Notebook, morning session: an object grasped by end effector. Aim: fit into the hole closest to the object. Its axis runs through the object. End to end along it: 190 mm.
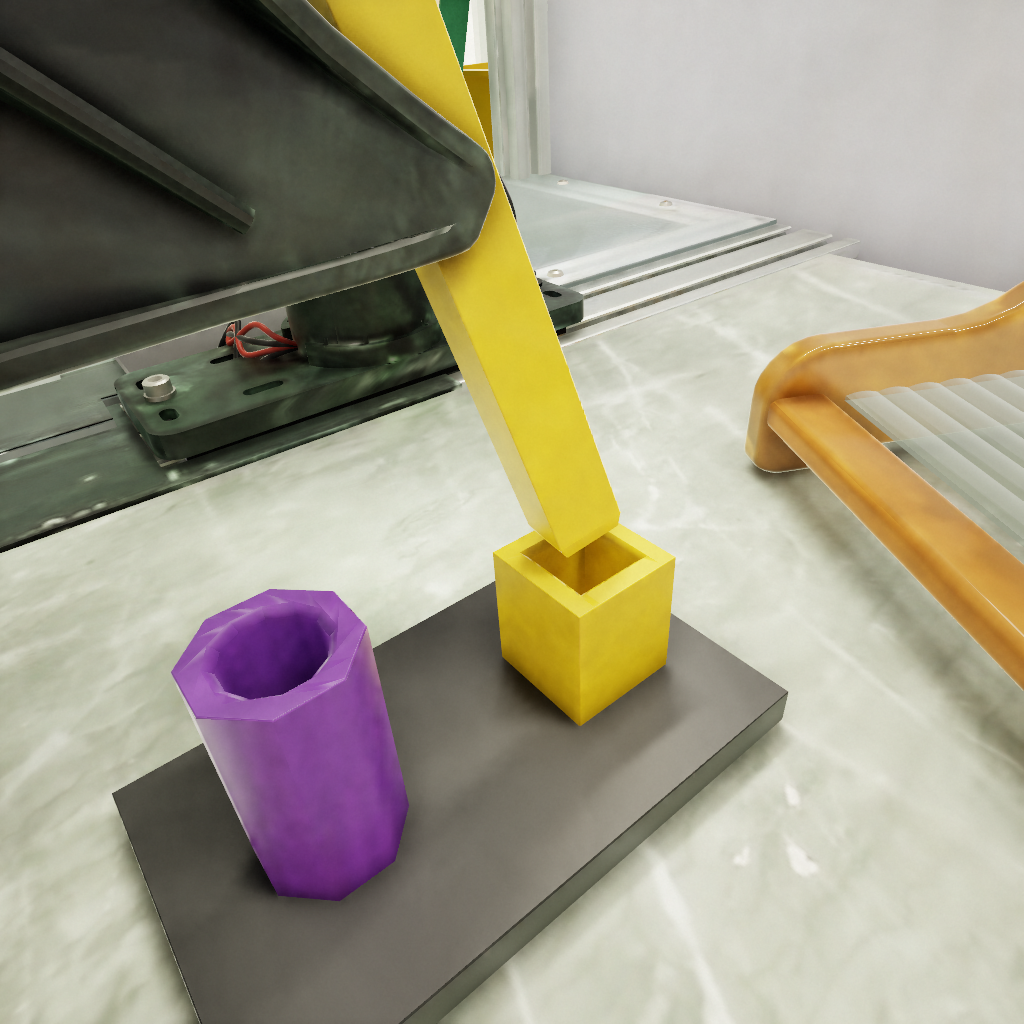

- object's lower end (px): [578, 530]
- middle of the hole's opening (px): [582, 554]
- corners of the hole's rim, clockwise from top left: [523, 552], [584, 518], [643, 555], [580, 594]
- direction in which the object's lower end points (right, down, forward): [0.36, 0.79, 0.50]
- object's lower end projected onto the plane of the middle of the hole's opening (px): [578, 548]
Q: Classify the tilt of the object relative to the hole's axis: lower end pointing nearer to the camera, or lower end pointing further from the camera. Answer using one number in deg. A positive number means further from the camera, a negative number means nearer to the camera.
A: -1
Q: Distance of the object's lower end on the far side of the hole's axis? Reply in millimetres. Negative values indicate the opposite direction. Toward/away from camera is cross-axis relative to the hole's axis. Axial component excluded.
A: +1.8
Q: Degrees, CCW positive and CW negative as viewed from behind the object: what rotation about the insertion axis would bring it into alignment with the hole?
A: 11°
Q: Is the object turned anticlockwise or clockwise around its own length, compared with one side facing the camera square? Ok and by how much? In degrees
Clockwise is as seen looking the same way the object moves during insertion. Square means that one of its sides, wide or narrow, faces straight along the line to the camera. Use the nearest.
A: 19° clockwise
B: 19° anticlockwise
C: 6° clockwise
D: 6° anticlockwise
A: B
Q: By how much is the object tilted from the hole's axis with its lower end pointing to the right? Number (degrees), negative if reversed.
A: +18
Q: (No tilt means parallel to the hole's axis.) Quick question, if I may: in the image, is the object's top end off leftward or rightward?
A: It is off 18° leftward.
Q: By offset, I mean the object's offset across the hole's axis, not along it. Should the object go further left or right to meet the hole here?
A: right
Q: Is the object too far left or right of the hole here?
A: left
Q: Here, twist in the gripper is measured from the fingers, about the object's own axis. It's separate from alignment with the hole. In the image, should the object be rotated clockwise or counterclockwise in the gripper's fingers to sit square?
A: counterclockwise
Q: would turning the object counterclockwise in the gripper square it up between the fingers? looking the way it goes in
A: yes
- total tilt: 18°
